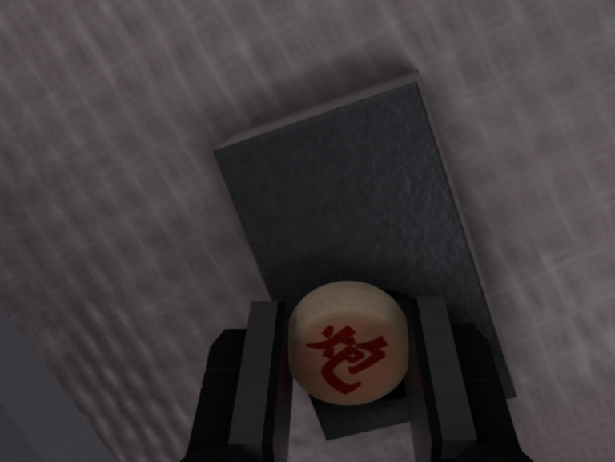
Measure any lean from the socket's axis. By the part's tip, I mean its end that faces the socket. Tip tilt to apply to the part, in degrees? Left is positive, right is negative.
-9°
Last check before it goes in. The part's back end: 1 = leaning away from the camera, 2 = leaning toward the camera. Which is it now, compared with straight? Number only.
1
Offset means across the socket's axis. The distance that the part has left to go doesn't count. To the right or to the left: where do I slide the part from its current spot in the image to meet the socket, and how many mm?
To the right, 7.3 mm
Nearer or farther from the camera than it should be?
nearer
